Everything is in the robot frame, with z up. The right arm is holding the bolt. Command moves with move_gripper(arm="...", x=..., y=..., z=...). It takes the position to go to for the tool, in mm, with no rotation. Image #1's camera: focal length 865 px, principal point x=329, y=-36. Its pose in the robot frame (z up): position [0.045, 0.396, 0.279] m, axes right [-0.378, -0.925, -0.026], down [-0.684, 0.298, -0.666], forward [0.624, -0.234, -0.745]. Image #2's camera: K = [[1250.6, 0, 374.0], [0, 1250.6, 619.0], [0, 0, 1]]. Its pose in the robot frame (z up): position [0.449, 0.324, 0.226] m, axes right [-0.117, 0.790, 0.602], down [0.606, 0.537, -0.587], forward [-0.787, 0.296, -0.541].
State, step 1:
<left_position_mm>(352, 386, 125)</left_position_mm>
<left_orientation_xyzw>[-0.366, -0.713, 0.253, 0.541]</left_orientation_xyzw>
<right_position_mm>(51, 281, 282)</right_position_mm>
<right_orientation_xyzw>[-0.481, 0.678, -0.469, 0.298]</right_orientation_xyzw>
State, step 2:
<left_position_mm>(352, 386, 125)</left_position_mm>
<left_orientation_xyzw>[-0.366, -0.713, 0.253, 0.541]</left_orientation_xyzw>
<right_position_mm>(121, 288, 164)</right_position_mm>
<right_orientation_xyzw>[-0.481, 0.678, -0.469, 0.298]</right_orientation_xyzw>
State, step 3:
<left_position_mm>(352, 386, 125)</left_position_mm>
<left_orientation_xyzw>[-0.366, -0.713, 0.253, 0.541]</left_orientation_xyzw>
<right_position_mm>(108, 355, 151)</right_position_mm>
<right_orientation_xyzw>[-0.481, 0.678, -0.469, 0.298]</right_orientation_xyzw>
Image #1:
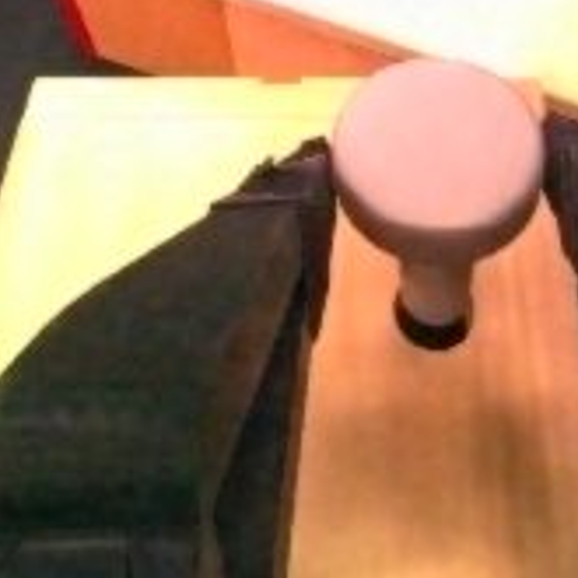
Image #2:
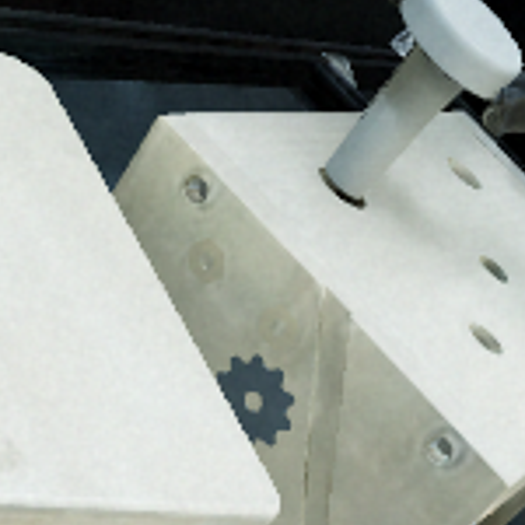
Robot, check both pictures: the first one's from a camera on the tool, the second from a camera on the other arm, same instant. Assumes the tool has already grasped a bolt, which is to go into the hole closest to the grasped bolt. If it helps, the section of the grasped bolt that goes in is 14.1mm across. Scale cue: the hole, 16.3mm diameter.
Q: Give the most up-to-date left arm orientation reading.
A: [-0.366, -0.713, 0.253, 0.541]
